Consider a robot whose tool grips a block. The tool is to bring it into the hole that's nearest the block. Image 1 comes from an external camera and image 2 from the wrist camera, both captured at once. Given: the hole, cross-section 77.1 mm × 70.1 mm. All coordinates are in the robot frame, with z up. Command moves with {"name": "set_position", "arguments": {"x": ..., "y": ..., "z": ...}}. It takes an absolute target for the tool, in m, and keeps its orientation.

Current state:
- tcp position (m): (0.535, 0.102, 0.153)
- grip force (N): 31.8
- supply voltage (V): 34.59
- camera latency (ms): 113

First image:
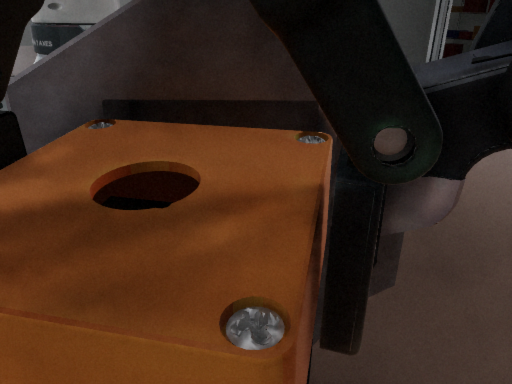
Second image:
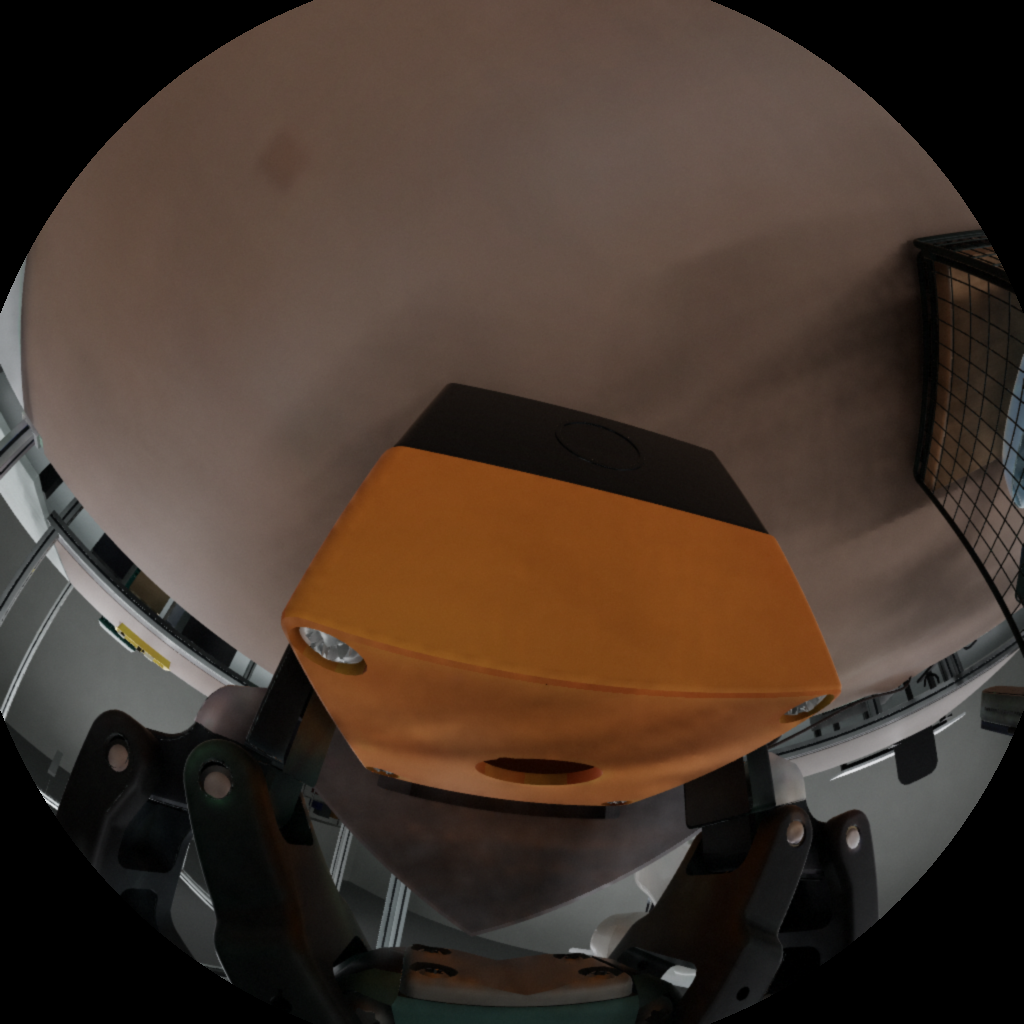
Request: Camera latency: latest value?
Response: 113 ms
